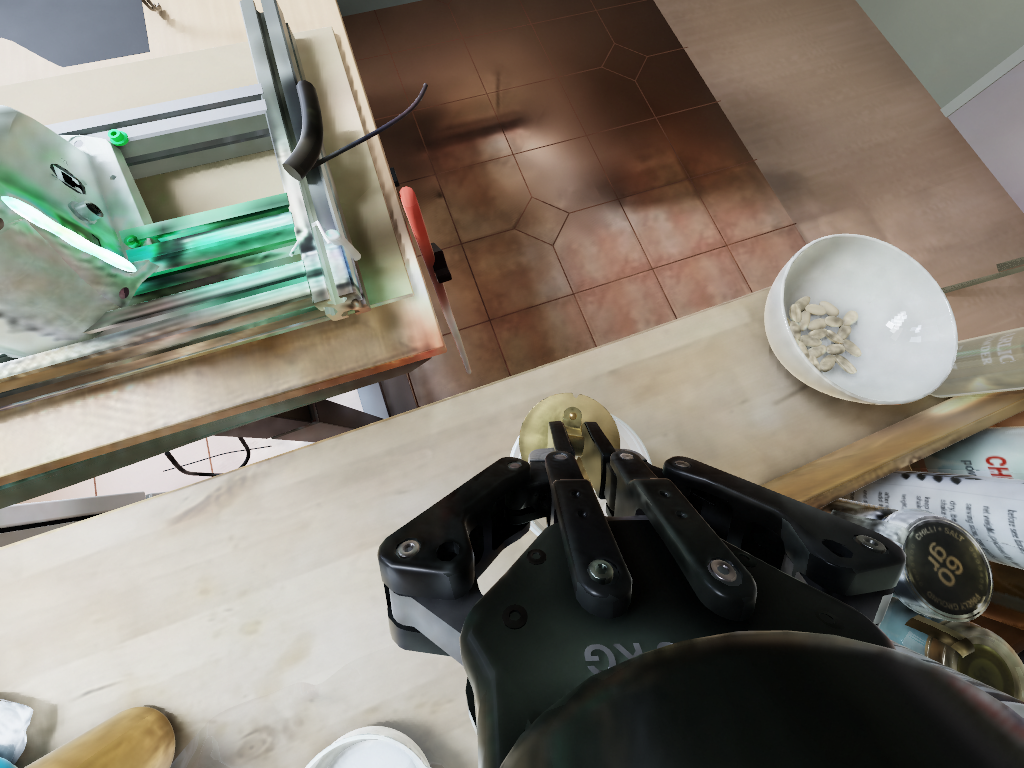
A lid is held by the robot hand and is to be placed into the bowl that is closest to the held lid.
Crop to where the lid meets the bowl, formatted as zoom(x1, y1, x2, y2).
zoom(390, 250, 790, 650)
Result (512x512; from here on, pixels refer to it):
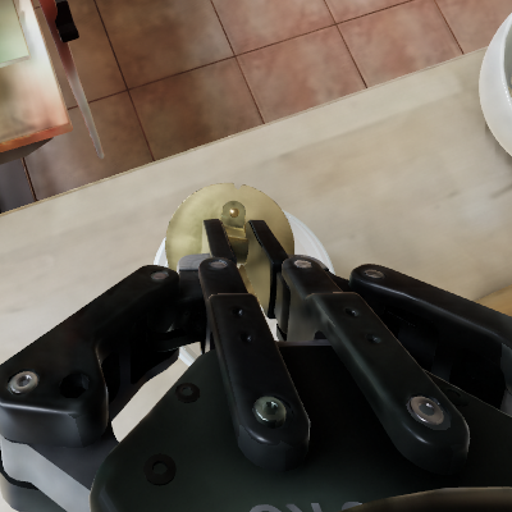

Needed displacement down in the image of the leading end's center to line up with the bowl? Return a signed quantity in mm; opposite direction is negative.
20.6

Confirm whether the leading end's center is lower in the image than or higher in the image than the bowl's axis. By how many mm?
20.6 mm higher

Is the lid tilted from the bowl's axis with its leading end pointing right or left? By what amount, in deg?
9° right

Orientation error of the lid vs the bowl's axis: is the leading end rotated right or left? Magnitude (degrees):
9° right

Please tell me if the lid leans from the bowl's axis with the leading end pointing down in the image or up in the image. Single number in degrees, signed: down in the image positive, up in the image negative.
-7

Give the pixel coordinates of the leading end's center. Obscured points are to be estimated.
x=228, y=245

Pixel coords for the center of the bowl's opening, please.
x=250, y=289

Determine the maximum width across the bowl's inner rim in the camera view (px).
181

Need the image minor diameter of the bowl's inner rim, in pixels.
168

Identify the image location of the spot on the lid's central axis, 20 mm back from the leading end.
x=232, y=249

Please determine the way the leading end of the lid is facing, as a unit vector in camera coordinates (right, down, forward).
[0.10, 0.10, 0.99]

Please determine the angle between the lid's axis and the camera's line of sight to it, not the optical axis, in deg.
6

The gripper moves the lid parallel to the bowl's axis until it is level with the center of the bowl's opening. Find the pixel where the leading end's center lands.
x=224, y=246
